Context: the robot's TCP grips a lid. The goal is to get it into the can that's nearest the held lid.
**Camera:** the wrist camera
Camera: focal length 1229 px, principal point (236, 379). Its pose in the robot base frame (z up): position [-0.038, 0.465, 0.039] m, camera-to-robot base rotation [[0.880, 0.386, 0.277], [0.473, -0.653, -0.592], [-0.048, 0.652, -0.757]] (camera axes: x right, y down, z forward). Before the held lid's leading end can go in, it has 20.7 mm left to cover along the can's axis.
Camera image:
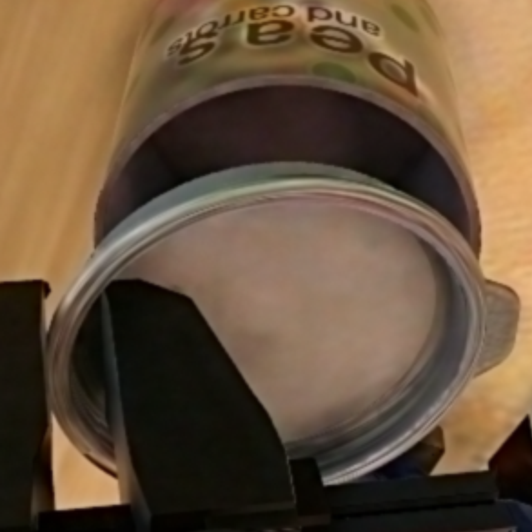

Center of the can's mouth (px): (285, 252)
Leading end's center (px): (260, 321)
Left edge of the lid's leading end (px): (64, 342)
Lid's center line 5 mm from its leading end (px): (266, 345)
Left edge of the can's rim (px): (102, 245)
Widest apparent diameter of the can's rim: 366 px
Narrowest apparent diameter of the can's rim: 301 px
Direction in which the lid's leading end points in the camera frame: [-0.16, -0.72, 0.68]
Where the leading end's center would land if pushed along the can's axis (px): (265, 242)
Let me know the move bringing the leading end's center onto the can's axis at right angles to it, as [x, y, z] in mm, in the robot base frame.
[3.8, 0.0, 0.0]
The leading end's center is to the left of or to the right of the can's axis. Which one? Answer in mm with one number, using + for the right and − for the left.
-3.4
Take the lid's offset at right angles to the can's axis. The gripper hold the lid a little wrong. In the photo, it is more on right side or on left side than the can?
Left side
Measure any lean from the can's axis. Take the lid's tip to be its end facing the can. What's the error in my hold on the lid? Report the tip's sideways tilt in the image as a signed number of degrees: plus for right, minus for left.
-12°
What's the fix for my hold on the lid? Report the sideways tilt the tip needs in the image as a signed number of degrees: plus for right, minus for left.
12°
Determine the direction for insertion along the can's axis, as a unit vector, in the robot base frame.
[0.00, 0.00, -1.00]
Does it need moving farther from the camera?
Yes.
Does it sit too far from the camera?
No.
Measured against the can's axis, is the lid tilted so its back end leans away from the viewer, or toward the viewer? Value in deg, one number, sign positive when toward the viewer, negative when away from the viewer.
-6
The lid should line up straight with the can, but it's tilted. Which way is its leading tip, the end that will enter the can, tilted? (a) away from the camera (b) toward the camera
b
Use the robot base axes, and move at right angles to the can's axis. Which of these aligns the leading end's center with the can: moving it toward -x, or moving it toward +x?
+x
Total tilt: 13°
